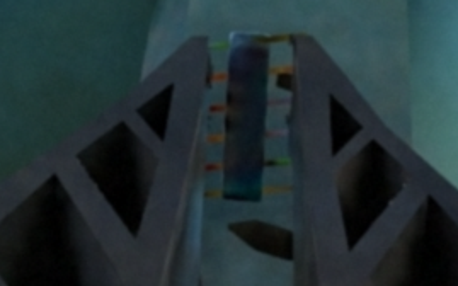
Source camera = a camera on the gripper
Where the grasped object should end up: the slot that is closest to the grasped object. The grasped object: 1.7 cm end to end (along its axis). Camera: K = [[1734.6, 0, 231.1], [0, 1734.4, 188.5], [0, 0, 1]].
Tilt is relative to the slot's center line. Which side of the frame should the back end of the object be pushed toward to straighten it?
Right

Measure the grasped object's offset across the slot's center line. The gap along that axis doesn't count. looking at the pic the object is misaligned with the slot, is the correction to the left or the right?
to the right

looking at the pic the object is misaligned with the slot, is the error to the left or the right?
to the left
